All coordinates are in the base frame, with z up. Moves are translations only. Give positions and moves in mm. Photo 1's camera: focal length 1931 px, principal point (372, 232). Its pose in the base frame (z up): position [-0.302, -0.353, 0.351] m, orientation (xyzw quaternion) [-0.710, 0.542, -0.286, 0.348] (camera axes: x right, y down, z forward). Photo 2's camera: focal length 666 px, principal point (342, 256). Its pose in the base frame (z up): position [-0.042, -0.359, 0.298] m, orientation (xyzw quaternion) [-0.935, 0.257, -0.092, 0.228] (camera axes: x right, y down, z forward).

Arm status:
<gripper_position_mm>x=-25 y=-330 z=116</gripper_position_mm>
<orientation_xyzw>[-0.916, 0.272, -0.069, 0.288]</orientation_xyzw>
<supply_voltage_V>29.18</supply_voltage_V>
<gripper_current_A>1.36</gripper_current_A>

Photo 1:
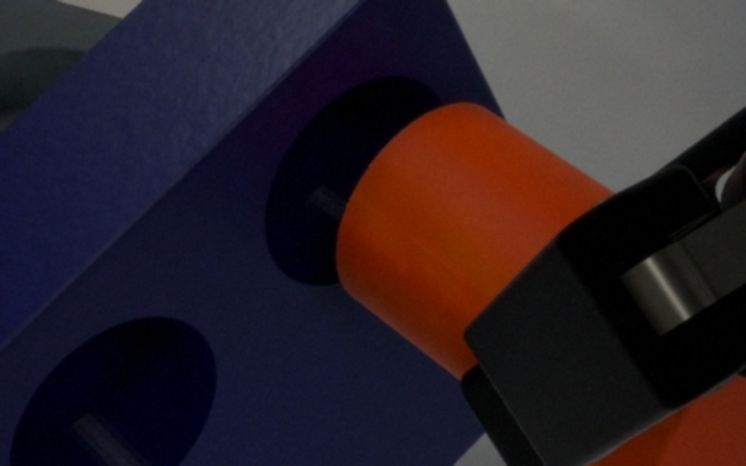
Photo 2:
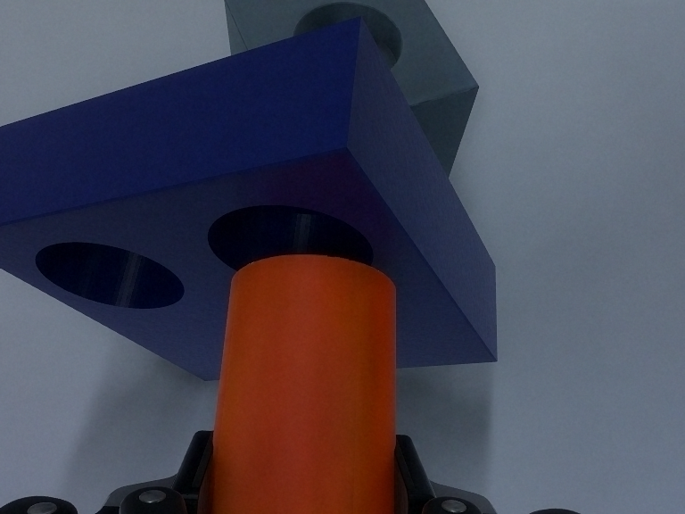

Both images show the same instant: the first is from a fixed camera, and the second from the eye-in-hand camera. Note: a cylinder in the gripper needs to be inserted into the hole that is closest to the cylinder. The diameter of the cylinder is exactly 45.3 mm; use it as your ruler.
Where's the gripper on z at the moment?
116

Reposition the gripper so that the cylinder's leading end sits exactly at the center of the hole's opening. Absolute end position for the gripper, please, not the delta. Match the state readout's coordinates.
x=-25 y=-318 z=119

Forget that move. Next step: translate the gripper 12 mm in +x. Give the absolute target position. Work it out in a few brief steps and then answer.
Now at x=-25 y=-330 z=116
Move by x=12 y=0 z=0
x: -25 + 12 = -13
y: -330 + 0 = -330
z: 116 + 0 = 116
=> x=-13 y=-330 z=116
